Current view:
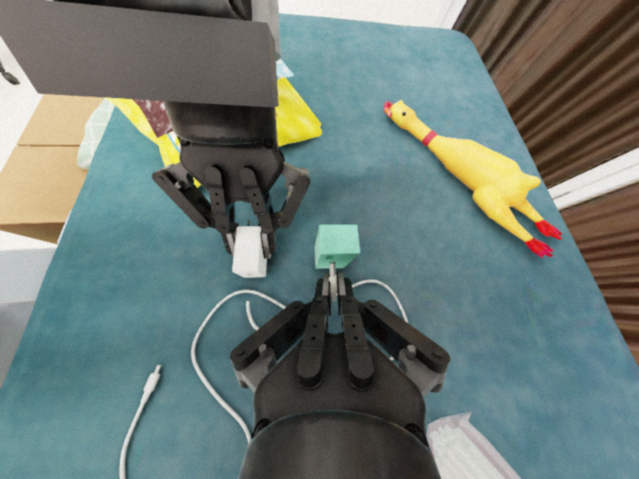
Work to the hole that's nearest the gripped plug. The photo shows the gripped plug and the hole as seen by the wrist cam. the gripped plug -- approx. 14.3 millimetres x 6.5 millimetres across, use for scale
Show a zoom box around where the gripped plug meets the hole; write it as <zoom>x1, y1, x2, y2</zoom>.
<zoom>270, 220, 370, 320</zoom>
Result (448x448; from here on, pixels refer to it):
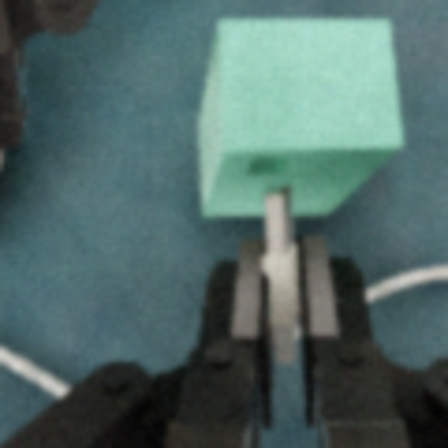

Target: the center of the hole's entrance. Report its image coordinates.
[269, 166]

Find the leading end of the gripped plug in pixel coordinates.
[278, 191]

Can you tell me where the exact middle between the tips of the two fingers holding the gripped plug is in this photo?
[285, 289]

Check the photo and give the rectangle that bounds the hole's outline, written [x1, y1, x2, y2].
[245, 156, 294, 175]

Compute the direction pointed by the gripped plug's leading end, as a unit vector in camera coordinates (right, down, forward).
[-0.04, -1.00, -0.03]

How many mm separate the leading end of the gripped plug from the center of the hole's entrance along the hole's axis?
6.2 mm

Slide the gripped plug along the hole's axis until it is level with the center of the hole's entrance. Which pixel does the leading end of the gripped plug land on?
[276, 163]

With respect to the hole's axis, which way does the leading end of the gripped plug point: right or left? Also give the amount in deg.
right, 1°

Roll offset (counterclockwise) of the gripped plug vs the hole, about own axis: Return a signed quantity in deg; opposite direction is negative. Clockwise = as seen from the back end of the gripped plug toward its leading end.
17

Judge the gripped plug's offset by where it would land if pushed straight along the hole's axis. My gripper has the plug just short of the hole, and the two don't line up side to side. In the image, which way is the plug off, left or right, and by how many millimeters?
Right, 1.7 mm

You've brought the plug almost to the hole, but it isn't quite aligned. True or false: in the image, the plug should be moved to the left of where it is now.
True

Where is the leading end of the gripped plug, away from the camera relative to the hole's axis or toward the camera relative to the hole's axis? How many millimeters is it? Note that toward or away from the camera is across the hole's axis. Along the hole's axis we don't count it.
Hard to tell from this view: probably between 11.0 mm toward and 4.0 mm away. I'd look again from closer, or from another side.

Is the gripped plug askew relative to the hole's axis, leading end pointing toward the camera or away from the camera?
toward

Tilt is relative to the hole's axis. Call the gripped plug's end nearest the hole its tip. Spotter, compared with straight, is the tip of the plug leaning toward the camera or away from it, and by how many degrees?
Toward the camera, 20°
